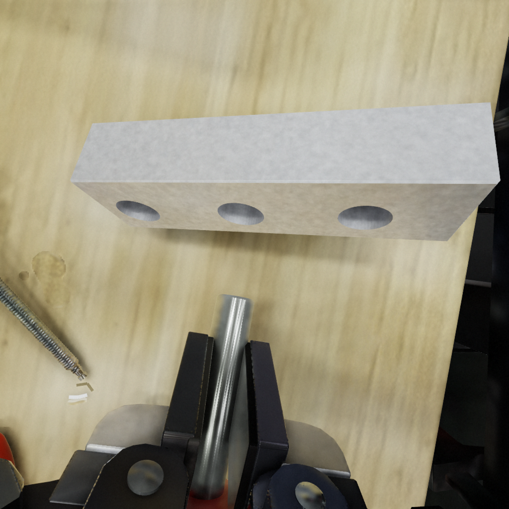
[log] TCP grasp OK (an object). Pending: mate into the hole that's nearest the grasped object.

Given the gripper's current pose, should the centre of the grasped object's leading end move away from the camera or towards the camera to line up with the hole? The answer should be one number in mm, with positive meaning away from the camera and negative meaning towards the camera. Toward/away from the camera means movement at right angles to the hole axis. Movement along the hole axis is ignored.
-3.8

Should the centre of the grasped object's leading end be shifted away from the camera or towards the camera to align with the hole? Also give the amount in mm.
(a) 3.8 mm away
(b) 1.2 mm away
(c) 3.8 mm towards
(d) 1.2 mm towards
c

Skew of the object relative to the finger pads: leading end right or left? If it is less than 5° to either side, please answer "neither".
neither

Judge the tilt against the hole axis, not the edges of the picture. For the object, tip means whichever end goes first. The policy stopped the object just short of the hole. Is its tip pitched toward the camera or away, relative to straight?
Its tip is pitched toward the camera.

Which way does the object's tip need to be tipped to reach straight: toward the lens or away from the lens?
Away from the lens, by 6°.
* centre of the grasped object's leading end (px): [236, 297]
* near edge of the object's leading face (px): [236, 295]
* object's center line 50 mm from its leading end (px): [201, 492]
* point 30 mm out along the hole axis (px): [223, 312]
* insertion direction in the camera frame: [0.15, -0.93, 0.33]
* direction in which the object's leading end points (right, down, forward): [0.16, -0.96, 0.22]
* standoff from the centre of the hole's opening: 24.5 mm
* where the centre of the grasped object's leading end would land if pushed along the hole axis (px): [248, 221]
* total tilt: 6°
